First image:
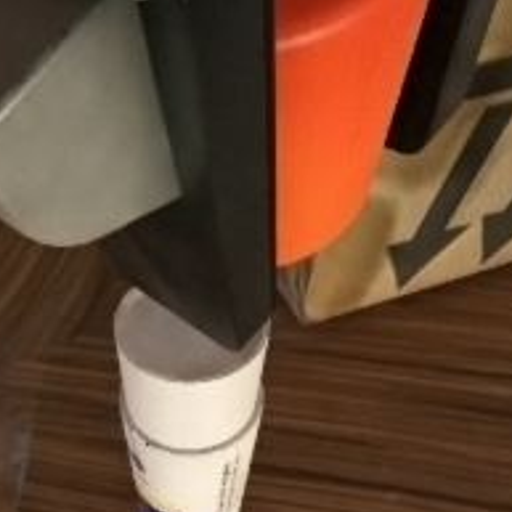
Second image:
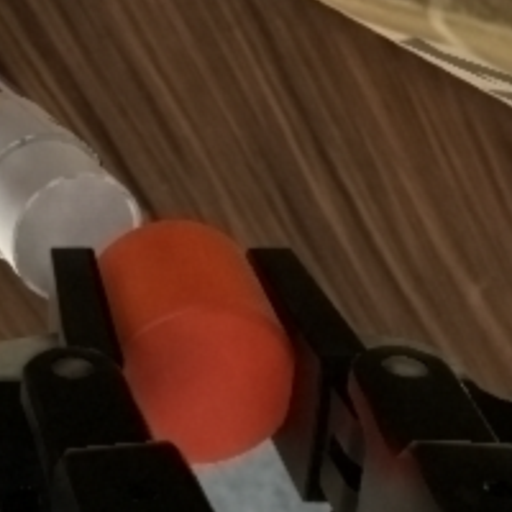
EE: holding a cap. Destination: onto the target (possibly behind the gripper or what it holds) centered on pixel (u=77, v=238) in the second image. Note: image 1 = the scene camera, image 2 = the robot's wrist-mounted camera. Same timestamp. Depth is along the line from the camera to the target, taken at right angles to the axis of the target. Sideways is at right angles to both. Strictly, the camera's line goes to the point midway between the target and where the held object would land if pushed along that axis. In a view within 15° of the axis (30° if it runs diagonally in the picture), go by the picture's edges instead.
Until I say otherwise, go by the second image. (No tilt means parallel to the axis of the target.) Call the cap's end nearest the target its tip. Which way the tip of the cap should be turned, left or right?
It should be turned to the left.
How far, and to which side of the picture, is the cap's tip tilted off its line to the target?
13.1° to the right
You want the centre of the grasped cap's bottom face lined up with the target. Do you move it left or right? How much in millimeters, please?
3.9 mm left
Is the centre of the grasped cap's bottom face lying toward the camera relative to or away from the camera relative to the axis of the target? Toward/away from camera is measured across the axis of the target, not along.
away
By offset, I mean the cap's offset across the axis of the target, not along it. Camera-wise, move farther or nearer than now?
Nearer
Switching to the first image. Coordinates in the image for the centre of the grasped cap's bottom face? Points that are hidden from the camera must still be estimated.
(252, 173)
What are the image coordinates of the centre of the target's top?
(190, 320)
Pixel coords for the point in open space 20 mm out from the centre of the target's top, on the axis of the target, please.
(191, 200)
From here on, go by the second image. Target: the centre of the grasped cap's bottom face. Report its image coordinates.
(167, 296)
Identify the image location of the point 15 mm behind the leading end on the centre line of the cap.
(187, 348)
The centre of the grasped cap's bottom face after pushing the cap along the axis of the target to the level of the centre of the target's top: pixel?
(119, 248)
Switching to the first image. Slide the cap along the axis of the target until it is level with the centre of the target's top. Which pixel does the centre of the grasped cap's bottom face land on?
(237, 300)
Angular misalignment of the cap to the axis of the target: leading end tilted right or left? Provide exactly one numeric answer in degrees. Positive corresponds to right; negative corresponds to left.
4.2
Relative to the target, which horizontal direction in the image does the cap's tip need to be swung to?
Left
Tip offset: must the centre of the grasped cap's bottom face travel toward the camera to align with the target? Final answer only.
yes
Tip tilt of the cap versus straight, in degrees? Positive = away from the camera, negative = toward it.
+13.4°
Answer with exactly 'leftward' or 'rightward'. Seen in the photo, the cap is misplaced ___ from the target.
rightward
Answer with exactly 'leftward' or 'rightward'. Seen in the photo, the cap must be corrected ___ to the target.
leftward
